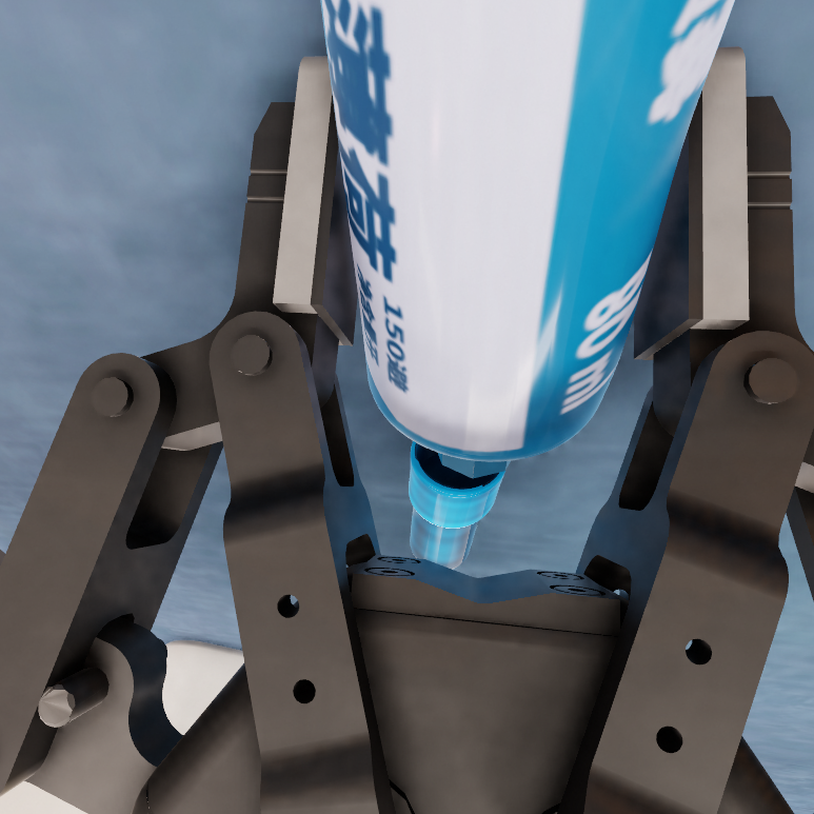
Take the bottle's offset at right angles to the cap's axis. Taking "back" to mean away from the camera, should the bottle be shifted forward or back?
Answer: back

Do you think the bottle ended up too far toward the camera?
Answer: Yes

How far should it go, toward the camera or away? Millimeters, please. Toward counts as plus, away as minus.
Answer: -1.7 mm

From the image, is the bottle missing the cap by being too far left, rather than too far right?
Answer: No

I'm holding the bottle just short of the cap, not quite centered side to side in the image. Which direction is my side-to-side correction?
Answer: Leftward.

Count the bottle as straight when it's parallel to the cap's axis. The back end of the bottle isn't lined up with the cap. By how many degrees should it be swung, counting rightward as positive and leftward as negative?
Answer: +5°
